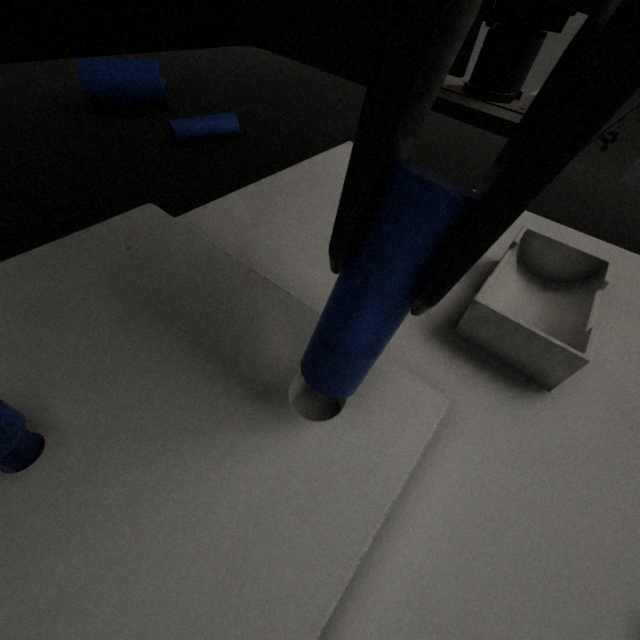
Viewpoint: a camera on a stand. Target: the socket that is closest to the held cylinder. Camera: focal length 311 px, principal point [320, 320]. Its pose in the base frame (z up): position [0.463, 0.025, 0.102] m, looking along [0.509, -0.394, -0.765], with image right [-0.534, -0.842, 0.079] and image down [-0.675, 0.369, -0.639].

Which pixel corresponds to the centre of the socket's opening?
[318, 392]

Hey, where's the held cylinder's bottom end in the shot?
[329, 373]

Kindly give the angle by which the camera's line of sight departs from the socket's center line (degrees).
27°

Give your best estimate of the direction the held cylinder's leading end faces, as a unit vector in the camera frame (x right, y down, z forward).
[-0.32, 0.73, 0.60]

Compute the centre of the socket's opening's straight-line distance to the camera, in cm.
9.2 cm

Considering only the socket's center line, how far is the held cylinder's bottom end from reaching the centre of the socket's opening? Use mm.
14.0 mm

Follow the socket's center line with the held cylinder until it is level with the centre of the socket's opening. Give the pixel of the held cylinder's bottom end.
[324, 397]

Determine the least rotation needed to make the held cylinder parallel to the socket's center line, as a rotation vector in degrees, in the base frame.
[-18, -1, 0]

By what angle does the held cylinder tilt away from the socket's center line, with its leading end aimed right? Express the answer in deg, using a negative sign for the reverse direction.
-13

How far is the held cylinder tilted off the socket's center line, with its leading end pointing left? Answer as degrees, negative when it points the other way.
13

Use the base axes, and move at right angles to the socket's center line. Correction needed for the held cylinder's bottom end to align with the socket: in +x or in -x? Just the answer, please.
+x

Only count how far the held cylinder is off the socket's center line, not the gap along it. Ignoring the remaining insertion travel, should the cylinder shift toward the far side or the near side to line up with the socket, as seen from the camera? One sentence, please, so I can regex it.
It should shift toward the far side.

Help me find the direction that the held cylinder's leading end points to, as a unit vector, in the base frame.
[-0.02, 0.31, -0.95]

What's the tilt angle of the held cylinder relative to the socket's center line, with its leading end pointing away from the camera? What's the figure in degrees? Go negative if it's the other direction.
-13

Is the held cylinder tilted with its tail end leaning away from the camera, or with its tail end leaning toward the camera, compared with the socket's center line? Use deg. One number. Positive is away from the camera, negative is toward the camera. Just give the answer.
13

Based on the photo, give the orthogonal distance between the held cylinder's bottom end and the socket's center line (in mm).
2.5 mm
